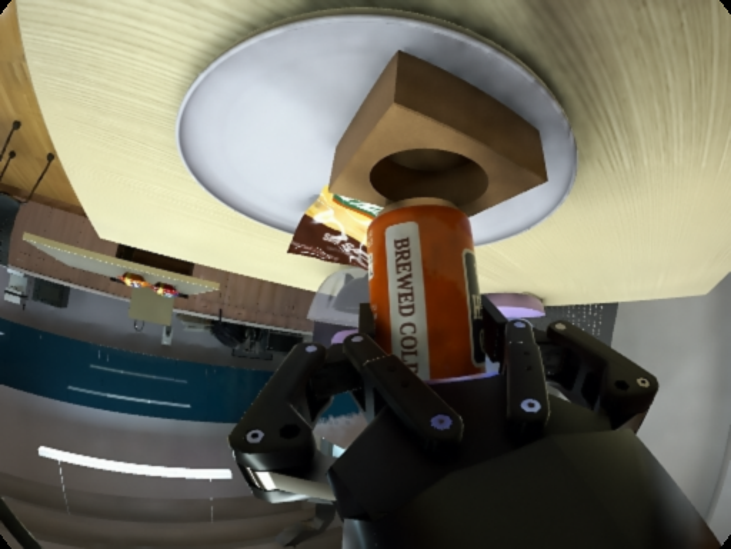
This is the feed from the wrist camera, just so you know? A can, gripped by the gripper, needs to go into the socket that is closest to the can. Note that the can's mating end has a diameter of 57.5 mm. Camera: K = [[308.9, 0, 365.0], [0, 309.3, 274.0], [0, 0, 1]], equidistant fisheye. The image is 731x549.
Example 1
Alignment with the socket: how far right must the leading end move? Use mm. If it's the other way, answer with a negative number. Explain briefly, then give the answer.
Leading end at x=417, y=215, socket at x=428, y=183
Gap along the axis ≈ 5.8 mm
Pushed straight in, it lands at x=417, y=206
Its miss has a component of 10.1 px left
Scale that way ≈ 1.89 px/mm
Offset = 10.1 / 1.89 = 5.3 mm
=> 5.3
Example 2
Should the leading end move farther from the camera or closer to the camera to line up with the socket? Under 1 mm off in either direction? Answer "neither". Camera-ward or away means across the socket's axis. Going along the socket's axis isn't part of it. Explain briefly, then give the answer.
Leading end at x=417, y=215, socket at x=428, y=183
Gap along the axis ≈ 5.8 mm
Pushed straight in, it lands at x=417, y=206
Its miss has a component of 23.2 px farther from the camera
Scale that way ≈ 0.87 px/mm
Offset = 23.2 / 0.87 = 26.7 mm
=> Closer
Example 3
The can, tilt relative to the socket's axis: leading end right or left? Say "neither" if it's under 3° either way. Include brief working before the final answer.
Leading end at x=417, y=215
50 mm back along its center line: x=425, y=304
If it were straight, that would be at x=410, y=304
The difference has a component of 15.1 px right
At about 1.92 px/mm, that's 15.1 / 1.92 = 7.9 mm
Its rear end leans asin(7.9 / 50) = 9° that way, so its leading end points left
=> Left
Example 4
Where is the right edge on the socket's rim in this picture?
x=487, y=188
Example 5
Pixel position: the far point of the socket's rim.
x=426, y=208
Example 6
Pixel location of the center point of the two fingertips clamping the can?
x=421, y=313
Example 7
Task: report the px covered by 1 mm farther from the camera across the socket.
1.0
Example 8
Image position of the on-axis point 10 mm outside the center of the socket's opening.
x=428, y=201
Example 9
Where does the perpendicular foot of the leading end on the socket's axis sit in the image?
x=428, y=193
